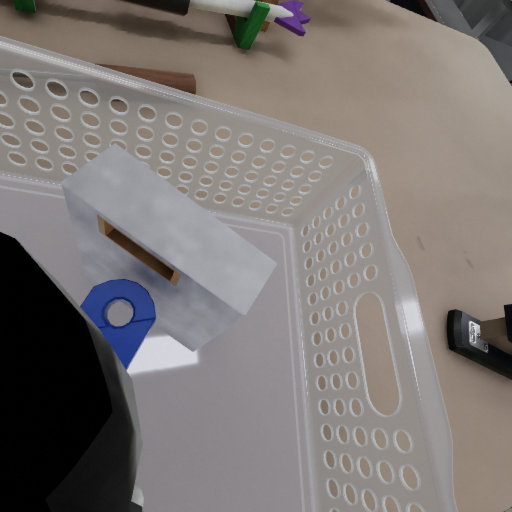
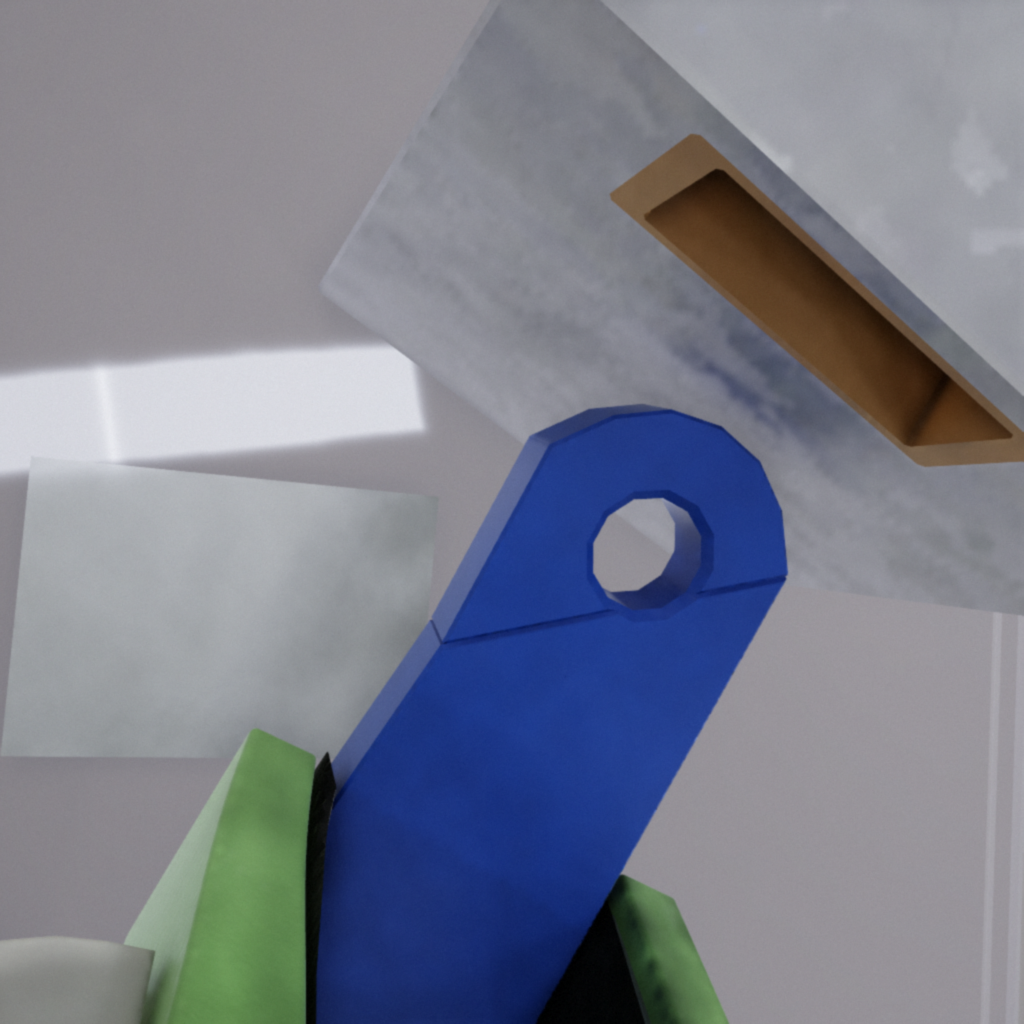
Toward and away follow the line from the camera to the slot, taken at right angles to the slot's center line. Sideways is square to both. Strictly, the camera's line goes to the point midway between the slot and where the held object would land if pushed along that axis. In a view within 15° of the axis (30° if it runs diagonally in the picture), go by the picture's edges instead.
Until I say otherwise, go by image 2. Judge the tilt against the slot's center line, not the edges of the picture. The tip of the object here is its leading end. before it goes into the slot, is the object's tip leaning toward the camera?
yes

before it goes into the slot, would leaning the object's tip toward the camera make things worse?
yes

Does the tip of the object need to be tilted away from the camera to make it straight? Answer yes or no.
yes

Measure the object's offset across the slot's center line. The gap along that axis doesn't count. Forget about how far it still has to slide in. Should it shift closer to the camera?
Yes

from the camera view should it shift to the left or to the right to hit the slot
to the right

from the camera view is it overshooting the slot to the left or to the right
to the left

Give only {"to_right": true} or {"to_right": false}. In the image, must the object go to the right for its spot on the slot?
{"to_right": true}
